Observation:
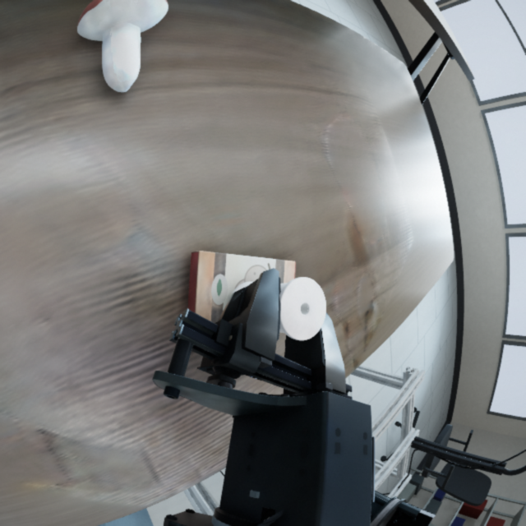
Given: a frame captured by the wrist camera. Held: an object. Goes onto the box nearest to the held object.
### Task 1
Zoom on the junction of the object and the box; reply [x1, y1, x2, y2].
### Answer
[120, 220, 340, 440]
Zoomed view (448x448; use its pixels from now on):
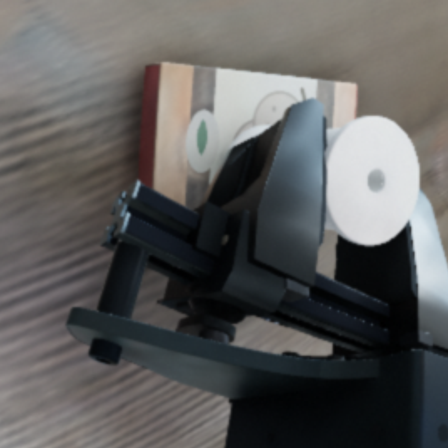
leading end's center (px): [265, 175]
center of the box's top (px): [267, 150]
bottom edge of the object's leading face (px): [257, 224]
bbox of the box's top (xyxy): [152, 61, 360, 232]
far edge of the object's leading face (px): [305, 182]
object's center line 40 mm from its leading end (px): [351, 179]
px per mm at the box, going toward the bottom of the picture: 3.2
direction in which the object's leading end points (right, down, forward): [-0.56, 0.10, 0.82]
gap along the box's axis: 4.6 mm
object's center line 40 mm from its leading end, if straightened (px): [352, 195]
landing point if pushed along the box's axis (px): [257, 173]

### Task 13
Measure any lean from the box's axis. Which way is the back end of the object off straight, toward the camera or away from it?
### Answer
Toward the camera, by 2°.

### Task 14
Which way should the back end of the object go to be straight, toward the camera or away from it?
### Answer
Away from the camera, by 2°.

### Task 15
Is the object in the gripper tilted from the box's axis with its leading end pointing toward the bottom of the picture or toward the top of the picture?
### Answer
down

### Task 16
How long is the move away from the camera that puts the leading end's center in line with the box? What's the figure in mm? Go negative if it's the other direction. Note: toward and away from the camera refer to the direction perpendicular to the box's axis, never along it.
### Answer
1.8

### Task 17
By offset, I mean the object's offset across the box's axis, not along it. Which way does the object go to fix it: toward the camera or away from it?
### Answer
Away from the camera, 1.8 mm.
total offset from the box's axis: 7.6 mm
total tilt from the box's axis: 6 degrees
